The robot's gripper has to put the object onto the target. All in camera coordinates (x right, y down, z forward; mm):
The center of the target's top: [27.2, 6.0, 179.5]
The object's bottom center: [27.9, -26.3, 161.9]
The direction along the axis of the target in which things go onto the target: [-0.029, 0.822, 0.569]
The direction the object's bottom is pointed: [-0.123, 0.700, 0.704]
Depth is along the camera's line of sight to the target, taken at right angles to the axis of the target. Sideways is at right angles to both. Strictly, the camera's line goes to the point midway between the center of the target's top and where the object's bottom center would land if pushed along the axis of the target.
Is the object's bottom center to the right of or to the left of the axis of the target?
left

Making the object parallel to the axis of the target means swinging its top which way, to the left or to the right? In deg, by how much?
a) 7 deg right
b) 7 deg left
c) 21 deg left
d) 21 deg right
b

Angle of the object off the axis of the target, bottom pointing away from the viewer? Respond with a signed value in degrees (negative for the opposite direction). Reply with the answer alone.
9

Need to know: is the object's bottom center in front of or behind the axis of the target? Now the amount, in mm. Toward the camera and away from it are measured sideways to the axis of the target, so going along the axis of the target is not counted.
behind, 3.8 mm
